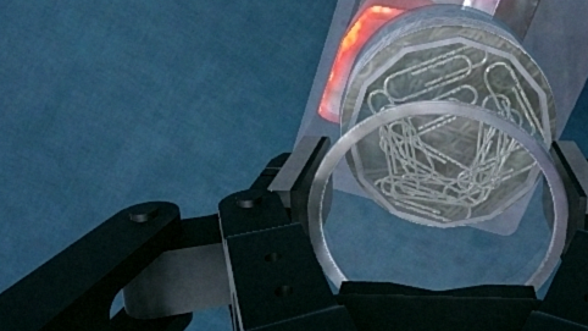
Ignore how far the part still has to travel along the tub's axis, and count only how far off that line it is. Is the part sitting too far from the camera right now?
Yes
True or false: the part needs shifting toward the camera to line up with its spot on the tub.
True
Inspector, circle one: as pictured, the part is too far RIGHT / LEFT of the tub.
Left
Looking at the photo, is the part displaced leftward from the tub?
Yes
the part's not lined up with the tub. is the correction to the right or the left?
to the right
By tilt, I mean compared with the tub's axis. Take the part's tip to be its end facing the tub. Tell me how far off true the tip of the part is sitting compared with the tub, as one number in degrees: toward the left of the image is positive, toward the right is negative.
-3°
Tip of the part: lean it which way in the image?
Left
